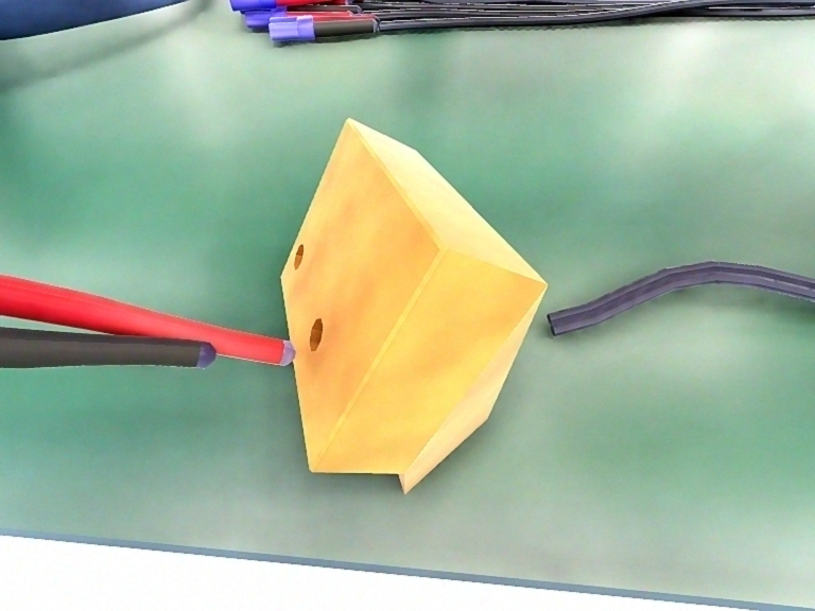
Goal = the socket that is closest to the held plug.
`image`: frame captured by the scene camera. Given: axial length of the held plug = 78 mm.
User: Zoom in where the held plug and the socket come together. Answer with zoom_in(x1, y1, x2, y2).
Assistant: zoom_in(150, 260, 390, 500)
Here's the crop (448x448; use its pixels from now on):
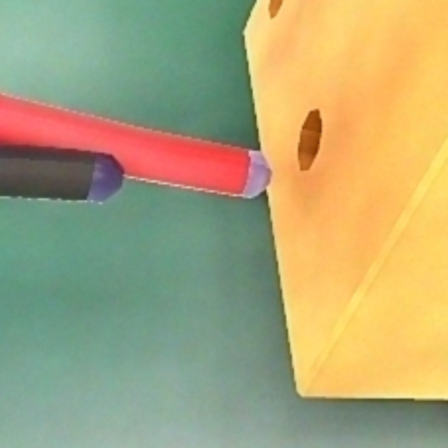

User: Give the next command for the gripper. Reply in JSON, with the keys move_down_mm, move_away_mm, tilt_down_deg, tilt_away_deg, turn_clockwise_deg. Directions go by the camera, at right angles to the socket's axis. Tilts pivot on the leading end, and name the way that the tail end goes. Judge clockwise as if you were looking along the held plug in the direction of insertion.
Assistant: {"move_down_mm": -4.9, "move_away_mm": 1.0, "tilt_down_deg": -1, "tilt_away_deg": 0, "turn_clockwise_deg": 0}
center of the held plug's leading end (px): (269, 176)
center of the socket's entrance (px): (309, 139)
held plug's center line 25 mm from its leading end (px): (15, 141)
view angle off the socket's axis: 70.3°
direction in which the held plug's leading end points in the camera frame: [0.84, 0.19, 0.51]

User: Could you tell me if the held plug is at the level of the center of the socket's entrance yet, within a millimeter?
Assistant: no
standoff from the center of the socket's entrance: 4.0 mm
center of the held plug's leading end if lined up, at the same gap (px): (276, 133)
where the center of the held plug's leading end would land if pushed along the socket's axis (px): (304, 182)
